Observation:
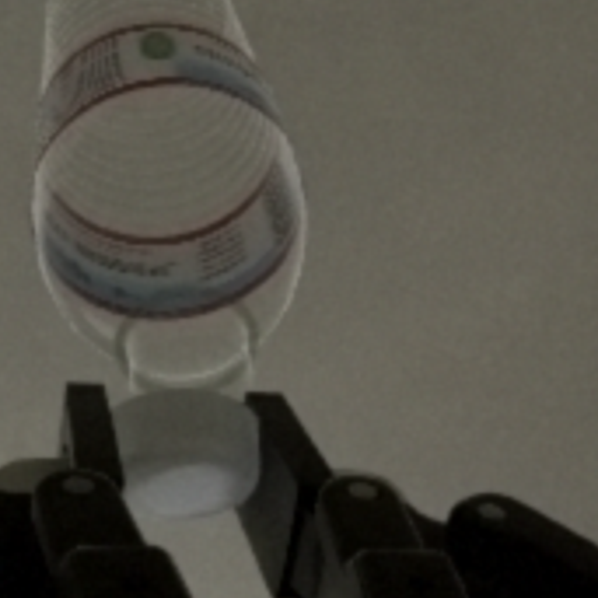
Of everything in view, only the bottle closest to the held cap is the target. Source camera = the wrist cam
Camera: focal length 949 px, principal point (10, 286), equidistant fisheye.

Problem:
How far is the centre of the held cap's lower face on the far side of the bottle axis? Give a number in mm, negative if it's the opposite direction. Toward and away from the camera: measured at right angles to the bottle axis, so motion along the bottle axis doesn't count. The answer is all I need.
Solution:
0.7
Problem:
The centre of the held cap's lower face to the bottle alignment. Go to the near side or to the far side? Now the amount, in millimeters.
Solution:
Near side, 0.7 mm
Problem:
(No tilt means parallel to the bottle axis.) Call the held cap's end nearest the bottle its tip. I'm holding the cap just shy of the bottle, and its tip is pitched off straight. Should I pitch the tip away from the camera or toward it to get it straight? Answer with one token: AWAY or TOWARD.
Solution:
AWAY
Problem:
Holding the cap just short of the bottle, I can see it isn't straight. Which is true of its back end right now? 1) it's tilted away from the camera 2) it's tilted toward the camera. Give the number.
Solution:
1
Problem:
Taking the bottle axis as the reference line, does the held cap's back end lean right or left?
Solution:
Left
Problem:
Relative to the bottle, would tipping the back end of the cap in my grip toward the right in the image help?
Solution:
Yes
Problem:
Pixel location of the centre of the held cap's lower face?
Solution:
(176, 430)
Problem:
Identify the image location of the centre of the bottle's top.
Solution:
(192, 382)
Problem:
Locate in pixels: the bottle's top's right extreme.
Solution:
(253, 374)
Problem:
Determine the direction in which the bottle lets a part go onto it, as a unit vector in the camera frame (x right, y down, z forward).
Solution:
[0.05, -0.61, 0.79]
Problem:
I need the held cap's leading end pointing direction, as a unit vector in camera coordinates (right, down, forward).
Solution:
[0.05, -0.78, 0.62]
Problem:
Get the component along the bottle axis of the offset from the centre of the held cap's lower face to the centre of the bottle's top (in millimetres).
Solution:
10.8 mm
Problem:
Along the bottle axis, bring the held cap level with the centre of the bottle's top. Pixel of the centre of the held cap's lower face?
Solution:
(172, 387)
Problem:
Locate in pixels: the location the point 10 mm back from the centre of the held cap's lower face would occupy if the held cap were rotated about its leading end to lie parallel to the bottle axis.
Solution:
(181, 473)
